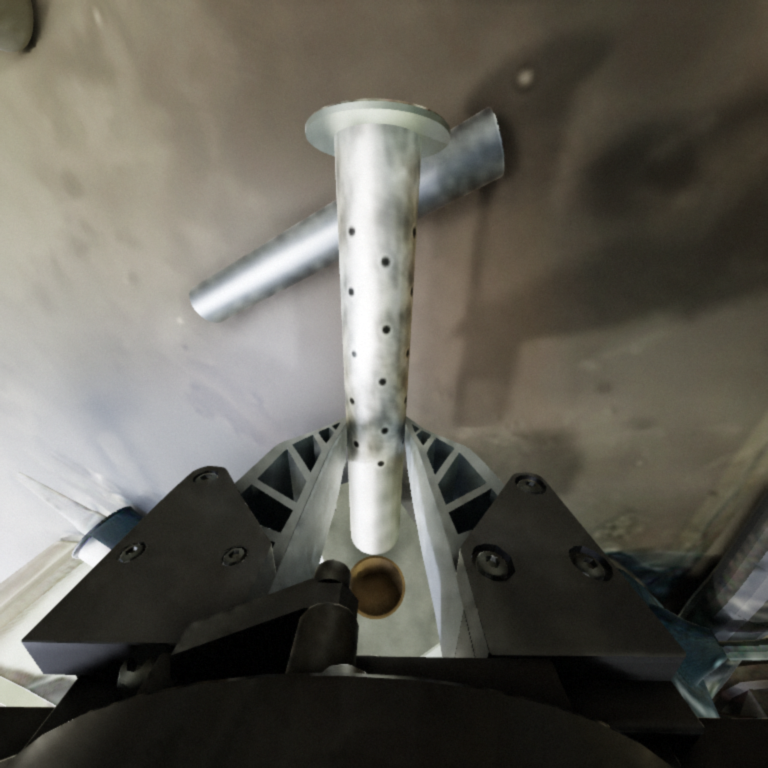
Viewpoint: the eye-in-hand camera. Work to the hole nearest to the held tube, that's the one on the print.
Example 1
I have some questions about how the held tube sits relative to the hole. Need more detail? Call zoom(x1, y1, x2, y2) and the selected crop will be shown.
zoom(210, 370, 560, 720)
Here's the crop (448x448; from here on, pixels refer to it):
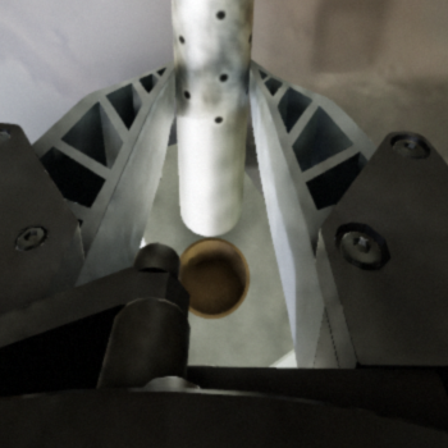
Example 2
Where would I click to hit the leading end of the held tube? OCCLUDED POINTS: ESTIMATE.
(211, 207)
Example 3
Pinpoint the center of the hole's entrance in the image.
(212, 274)
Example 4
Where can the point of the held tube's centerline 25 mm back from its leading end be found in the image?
(211, 157)
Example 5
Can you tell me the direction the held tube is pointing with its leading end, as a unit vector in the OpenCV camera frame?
[-0.02, 0.91, 0.41]
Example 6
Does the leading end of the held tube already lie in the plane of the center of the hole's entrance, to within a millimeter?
No
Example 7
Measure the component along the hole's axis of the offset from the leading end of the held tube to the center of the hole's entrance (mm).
20.8
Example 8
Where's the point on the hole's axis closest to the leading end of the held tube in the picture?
(213, 239)
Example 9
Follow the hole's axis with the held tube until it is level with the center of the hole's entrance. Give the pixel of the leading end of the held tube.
(210, 242)
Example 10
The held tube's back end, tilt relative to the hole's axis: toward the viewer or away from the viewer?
Away
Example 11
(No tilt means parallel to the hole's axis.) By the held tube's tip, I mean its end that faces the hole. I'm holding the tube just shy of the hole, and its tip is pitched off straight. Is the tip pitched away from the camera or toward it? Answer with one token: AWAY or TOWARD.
TOWARD
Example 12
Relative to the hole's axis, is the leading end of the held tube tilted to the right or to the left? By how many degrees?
1 degree right
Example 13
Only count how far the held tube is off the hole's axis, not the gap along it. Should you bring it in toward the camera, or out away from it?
In toward the camera
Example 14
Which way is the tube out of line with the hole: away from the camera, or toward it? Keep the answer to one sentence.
It is out of line away from the camera.
